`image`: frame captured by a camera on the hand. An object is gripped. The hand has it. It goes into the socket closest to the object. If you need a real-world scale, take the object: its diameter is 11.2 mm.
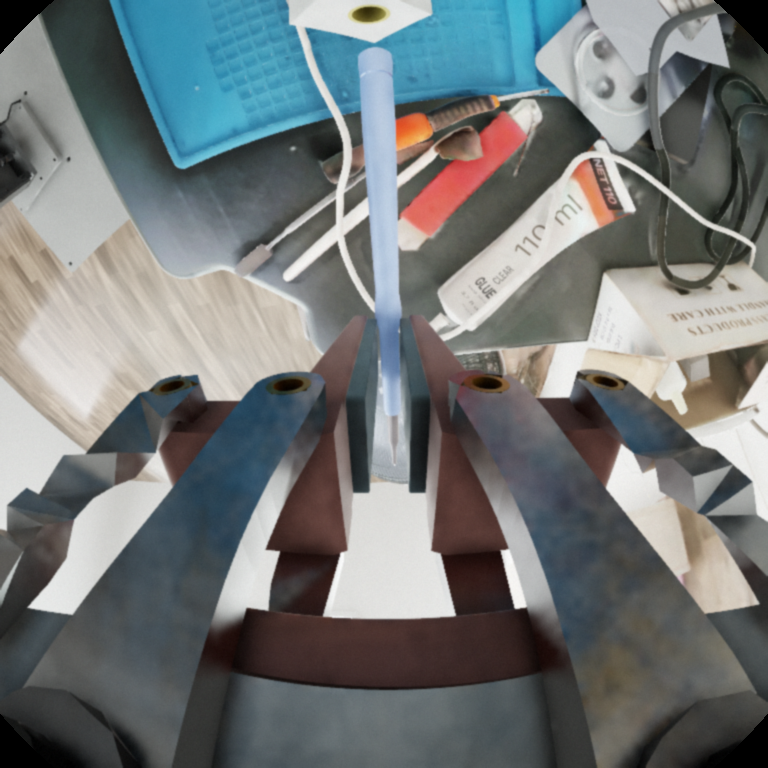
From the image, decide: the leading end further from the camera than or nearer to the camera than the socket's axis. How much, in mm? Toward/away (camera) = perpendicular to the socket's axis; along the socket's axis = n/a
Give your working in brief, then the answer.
Leading end at (374, 53), socket at (369, 14)
Gap along the axis ≈ 20.2 mm
Pushed straight in, it lands at (371, 10)
Its miss has a component of 4.4 px nearer to the camera
Scale that way ≈ 1.35 px/mm
Offset = 4.4 / 1.35 = 3.3 mm
=> nearer, 3.3 mm
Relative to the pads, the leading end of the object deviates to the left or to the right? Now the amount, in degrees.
left, 2 degrees
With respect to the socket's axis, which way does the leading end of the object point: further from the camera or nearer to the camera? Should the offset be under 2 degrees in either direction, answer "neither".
further
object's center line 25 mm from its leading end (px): (378, 113)
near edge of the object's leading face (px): (374, 45)
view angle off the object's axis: 55 degrees
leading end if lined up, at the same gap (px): (372, 57)
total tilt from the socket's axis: 8 degrees
